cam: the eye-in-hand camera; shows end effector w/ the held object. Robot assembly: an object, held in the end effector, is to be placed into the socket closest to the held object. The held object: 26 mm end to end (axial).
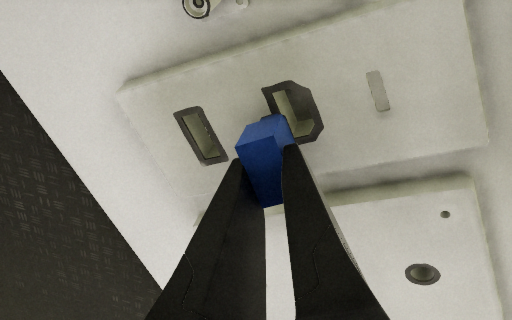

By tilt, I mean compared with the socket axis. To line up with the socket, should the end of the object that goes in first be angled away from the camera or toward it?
toward
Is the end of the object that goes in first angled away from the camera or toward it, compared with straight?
away
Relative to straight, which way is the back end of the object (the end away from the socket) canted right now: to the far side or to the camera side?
Camera side
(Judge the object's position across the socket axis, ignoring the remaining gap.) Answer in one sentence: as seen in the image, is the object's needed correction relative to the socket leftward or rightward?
Its needed correction is rightward.
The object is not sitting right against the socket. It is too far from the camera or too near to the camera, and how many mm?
Too far from the camera, by 8.1 mm.
